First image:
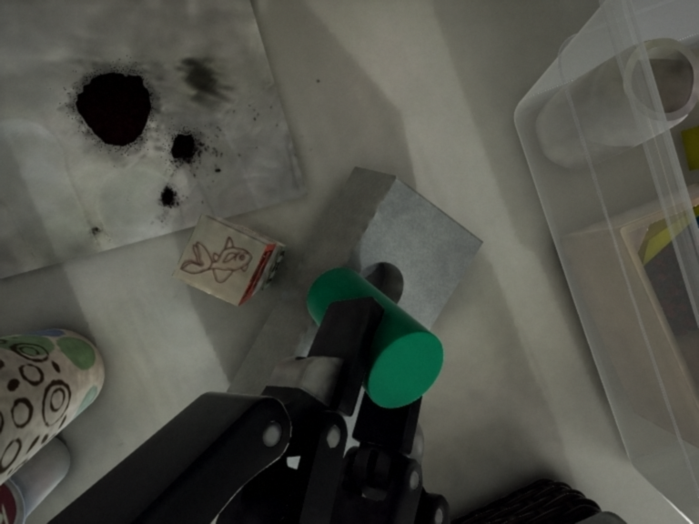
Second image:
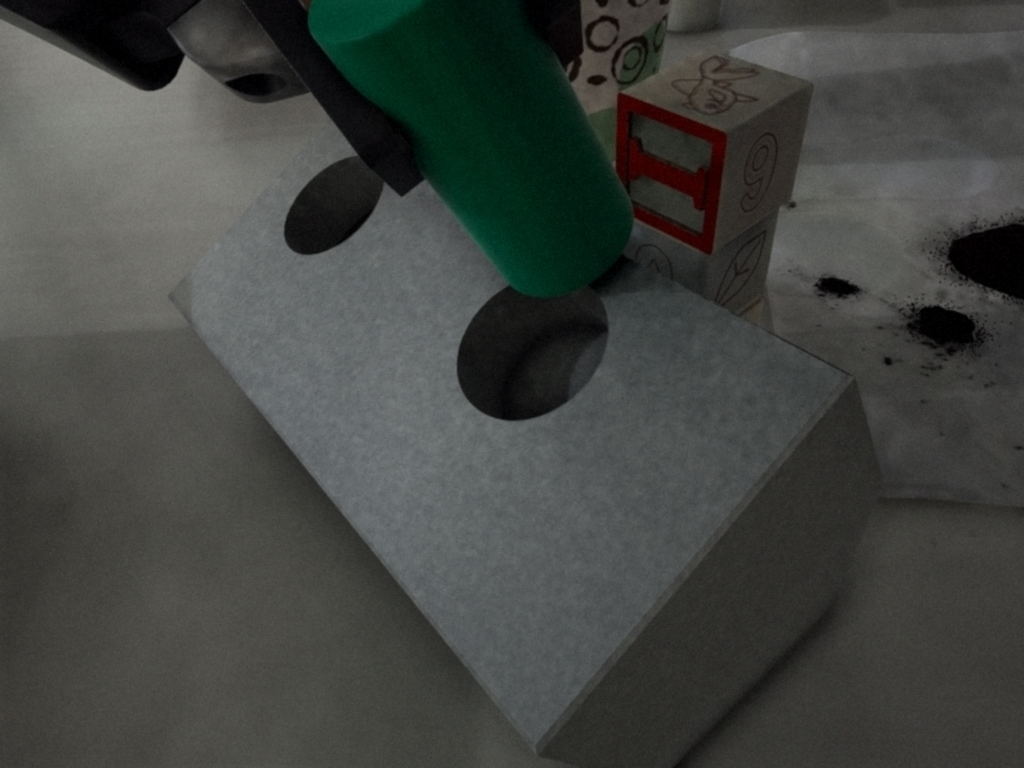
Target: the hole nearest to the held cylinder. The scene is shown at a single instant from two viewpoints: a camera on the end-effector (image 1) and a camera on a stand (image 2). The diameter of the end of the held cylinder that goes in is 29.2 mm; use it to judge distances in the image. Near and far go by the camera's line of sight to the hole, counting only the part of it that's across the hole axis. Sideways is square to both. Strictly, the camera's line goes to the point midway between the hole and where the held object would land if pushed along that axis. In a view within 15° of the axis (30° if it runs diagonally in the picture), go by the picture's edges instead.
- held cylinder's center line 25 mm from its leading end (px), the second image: x=504, y=145
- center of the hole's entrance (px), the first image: x=376, y=292

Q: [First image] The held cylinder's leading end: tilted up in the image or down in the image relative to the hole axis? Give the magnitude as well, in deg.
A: 1° up
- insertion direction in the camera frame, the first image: [-0.42, -0.32, 0.85]

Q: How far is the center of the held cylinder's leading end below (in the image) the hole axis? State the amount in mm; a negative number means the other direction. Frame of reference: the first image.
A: 14
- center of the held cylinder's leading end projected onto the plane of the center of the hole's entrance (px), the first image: x=334, y=294
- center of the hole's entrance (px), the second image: x=529, y=344
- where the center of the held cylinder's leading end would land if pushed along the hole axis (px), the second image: x=568, y=242
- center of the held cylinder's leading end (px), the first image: x=336, y=296
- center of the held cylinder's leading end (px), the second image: x=564, y=236

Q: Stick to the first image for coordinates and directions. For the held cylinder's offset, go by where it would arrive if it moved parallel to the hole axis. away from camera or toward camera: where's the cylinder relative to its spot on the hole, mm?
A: toward camera, 18 mm

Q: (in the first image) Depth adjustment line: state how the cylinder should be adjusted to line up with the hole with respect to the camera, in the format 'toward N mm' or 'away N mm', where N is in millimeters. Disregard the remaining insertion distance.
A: away 18 mm
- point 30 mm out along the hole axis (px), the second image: x=445, y=248
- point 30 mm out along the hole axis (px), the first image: x=411, y=320
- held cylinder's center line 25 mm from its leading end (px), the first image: x=359, y=321
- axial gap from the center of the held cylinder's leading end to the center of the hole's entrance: 2 mm

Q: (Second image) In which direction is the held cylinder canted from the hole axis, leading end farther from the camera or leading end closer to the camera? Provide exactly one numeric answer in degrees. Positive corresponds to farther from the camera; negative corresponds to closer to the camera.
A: -1
